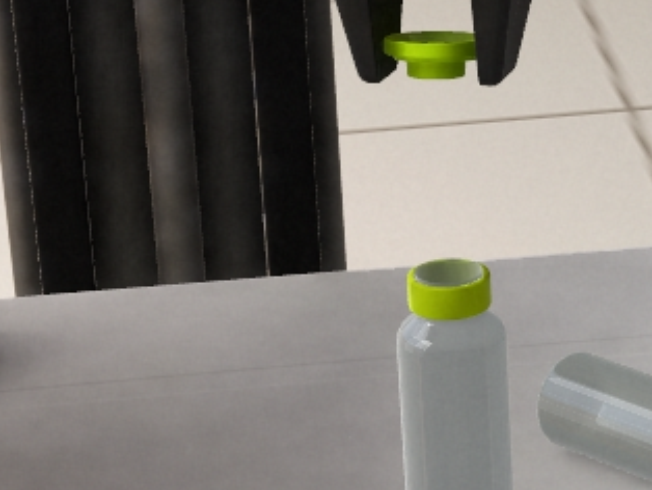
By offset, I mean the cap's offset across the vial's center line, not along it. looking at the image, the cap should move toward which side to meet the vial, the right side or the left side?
the right side
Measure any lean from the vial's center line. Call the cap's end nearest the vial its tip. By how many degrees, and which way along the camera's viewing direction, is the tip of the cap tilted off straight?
11° toward the camera
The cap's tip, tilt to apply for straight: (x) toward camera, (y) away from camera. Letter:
y
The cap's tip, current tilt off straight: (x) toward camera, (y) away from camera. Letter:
x
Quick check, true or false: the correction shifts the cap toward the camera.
False
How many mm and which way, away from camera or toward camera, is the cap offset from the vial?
3 mm toward the camera.
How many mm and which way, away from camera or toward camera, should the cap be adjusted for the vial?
3 mm away from the camera.
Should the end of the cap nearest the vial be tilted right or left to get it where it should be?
right
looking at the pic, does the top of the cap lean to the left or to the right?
right
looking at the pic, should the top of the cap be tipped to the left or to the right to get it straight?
left
